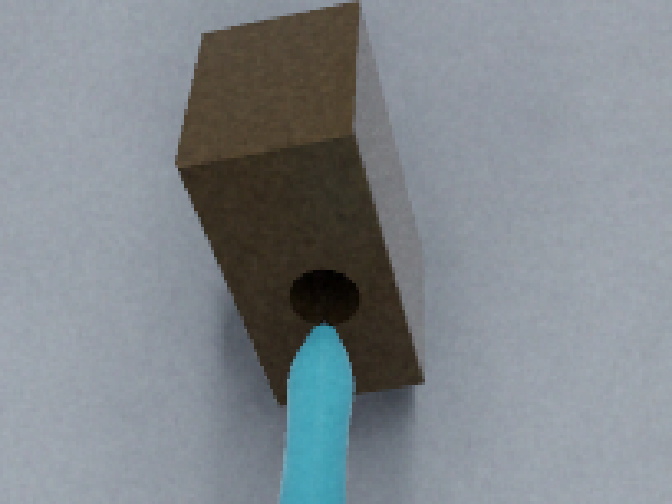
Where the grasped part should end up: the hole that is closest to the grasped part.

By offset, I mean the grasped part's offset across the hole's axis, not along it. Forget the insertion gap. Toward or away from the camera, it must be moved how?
Away from the camera
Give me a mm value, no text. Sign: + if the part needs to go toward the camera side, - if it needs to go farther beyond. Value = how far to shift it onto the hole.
-2
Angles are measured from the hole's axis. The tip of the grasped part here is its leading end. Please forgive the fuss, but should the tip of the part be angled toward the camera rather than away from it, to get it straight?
Yes
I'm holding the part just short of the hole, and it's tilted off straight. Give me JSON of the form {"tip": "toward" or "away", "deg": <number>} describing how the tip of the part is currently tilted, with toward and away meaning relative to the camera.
{"tip": "away", "deg": 4}
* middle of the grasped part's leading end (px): (325, 315)
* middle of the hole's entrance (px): (324, 298)
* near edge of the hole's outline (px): (326, 269)
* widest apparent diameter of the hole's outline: 72 px
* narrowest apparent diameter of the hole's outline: 56 px
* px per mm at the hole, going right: 6.4
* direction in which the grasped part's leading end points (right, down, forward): [-0.02, -0.73, 0.68]
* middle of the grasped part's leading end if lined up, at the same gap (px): (323, 324)
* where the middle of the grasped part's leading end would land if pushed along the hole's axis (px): (327, 288)
